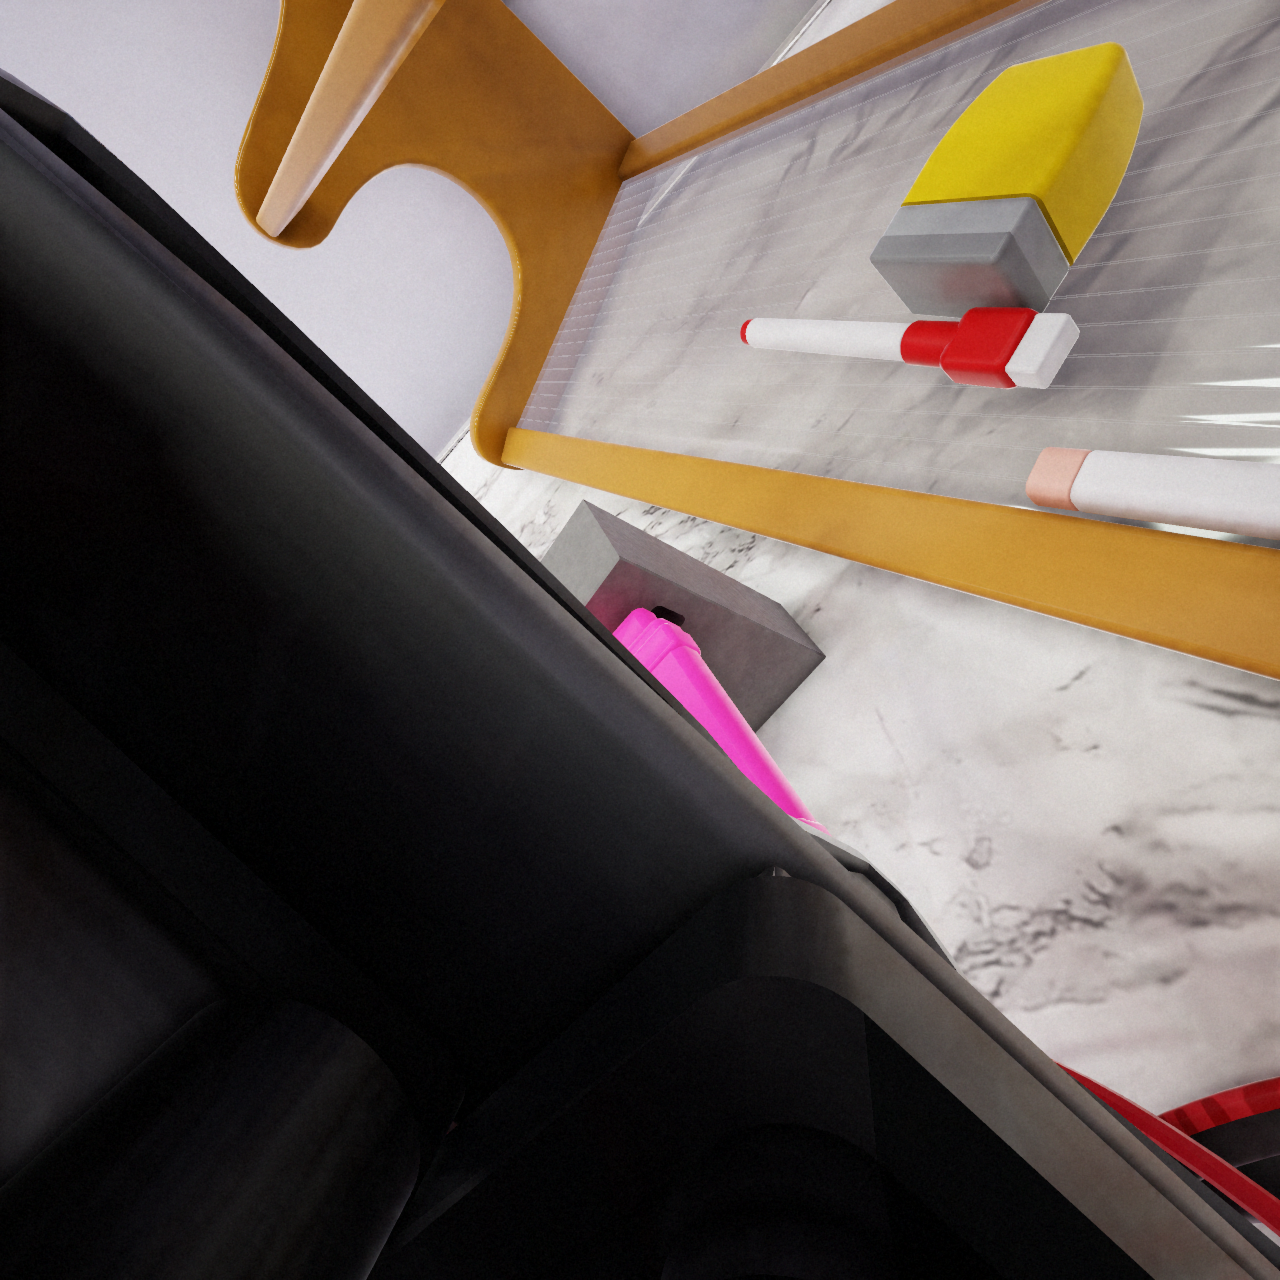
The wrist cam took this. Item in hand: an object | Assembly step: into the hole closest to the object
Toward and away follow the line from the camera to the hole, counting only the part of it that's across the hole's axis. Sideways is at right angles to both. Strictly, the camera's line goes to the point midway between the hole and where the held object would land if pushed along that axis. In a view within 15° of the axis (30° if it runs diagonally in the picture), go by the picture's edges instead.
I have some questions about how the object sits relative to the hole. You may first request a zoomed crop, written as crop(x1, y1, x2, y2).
crop(470, 500, 730, 760)
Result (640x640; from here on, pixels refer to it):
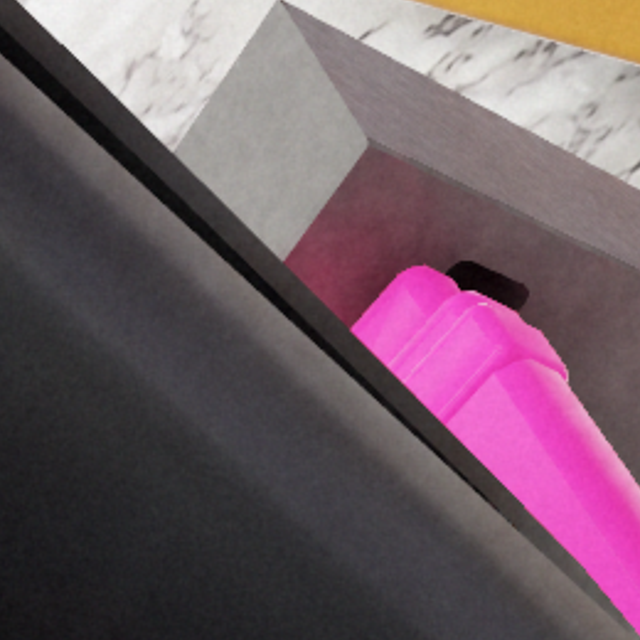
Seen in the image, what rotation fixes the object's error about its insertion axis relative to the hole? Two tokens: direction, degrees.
anticlockwise 5
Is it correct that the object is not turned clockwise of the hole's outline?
No
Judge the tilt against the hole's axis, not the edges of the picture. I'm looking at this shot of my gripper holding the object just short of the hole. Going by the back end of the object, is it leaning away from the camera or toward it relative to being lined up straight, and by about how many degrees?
Away from the camera, 4°
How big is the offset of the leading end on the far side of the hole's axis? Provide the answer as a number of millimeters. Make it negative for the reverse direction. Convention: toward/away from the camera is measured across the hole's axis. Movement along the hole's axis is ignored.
-10
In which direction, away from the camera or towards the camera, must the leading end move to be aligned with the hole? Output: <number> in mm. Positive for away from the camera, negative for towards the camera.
+10
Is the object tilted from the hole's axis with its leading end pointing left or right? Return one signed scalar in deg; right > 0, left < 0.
-2
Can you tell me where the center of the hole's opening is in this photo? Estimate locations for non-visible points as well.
(419, 372)
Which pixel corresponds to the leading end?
(371, 329)
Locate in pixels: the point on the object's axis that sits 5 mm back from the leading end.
(390, 361)
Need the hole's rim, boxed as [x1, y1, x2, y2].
[304, 255, 535, 478]
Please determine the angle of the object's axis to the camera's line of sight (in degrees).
47°
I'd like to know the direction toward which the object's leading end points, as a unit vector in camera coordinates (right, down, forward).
[-0.40, -0.63, 0.66]
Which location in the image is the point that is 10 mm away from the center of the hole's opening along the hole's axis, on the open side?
(454, 435)
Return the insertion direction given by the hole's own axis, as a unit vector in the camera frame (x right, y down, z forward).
[-0.35, -0.61, 0.71]
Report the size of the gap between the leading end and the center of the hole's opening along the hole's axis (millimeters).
1 mm
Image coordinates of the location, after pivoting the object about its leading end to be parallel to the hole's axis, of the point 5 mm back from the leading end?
(388, 360)
